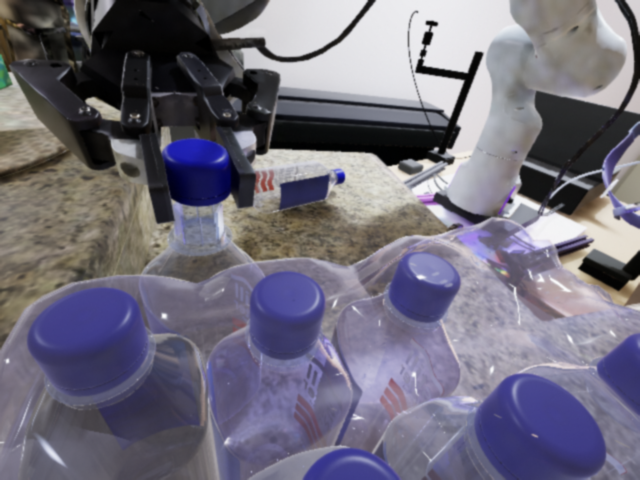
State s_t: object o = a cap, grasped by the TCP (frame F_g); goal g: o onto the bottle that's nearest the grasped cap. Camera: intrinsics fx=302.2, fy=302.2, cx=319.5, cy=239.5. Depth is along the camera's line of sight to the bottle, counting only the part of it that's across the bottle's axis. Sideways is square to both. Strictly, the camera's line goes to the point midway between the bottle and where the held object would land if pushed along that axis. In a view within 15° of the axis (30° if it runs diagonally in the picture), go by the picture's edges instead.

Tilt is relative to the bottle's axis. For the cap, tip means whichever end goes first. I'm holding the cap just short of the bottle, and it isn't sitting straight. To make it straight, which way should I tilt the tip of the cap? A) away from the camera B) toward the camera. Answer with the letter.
B

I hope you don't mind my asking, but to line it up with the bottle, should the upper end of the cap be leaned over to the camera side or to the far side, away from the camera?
Far side

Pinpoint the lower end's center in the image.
(199, 189)

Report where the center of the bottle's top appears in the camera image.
(197, 205)

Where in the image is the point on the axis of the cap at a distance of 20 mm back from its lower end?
(196, 151)

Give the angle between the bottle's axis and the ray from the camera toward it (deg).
59.8°

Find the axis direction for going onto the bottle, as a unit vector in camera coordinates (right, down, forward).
[-0.14, 0.80, 0.58]

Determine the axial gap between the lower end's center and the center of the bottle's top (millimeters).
8.9 mm

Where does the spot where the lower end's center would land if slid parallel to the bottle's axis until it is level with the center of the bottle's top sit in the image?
(201, 205)
